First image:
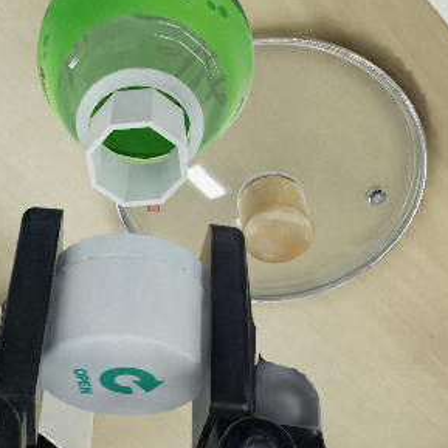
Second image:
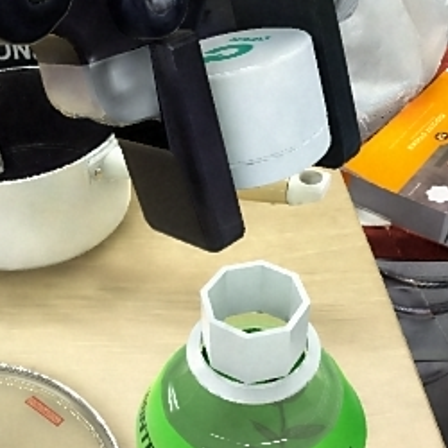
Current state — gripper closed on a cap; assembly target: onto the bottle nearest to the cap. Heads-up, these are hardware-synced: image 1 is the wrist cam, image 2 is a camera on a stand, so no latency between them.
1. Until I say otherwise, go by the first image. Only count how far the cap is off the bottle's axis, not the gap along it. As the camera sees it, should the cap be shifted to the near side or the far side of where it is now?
the near side
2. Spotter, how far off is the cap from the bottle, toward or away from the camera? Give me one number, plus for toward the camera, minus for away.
-0.7 mm
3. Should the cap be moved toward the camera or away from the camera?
toward the camera
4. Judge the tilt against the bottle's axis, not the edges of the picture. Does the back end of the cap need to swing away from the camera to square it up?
No
